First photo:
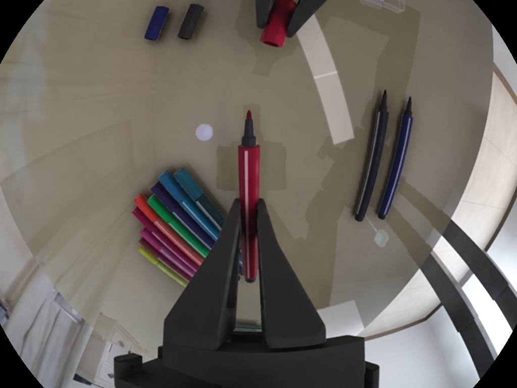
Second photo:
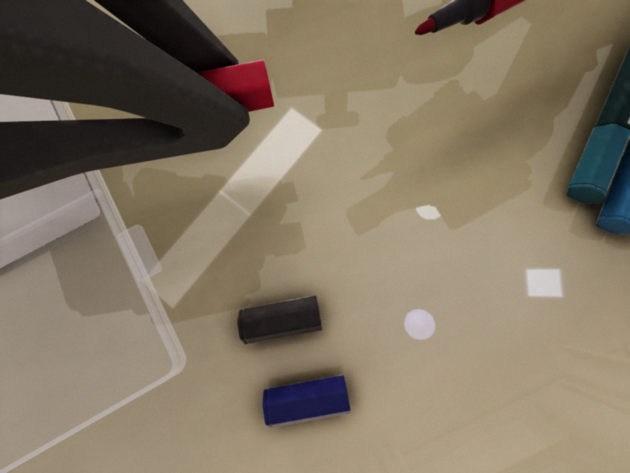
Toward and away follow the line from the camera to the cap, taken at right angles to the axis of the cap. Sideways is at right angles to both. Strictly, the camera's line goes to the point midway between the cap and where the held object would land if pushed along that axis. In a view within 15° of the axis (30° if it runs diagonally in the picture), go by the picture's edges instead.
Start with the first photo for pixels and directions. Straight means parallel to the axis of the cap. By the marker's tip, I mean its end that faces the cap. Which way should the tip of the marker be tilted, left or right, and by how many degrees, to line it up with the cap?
Right, 16 degrees
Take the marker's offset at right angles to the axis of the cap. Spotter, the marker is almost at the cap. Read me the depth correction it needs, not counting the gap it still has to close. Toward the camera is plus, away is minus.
-7 mm
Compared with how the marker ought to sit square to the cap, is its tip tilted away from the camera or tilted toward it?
Away from the camera
